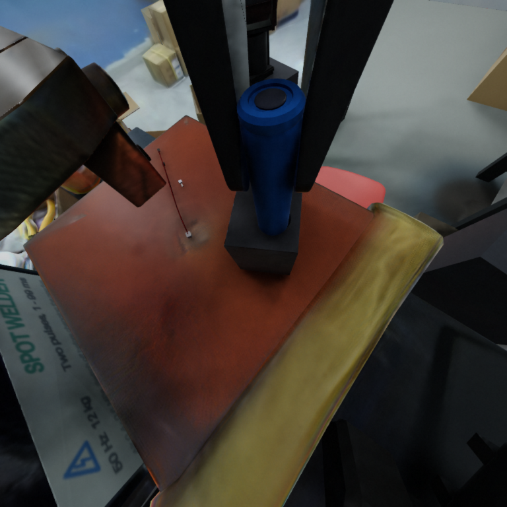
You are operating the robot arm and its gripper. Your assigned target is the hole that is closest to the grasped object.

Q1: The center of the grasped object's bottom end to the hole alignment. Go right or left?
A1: right
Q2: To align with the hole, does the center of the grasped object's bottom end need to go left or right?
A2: right
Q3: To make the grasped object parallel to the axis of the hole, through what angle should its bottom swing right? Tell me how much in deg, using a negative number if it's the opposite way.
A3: -0.3
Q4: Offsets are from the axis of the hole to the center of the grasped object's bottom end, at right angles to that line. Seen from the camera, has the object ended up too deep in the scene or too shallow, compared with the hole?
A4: Too shallow
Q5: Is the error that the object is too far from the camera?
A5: No
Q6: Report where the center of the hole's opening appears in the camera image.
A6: [275, 218]
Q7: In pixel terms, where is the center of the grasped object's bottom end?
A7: [273, 222]
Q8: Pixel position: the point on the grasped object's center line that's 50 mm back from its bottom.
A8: [270, 97]
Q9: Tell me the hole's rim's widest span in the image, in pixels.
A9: 31 px
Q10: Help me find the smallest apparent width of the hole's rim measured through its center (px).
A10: 27 px
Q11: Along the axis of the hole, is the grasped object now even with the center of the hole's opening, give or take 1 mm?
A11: yes
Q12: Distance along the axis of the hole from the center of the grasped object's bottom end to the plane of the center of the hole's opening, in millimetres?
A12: 0.2 mm
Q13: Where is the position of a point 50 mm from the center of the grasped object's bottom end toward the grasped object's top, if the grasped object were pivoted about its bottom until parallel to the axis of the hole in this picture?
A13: [271, 96]
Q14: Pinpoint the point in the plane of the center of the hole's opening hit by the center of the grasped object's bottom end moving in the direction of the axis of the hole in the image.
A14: [273, 223]
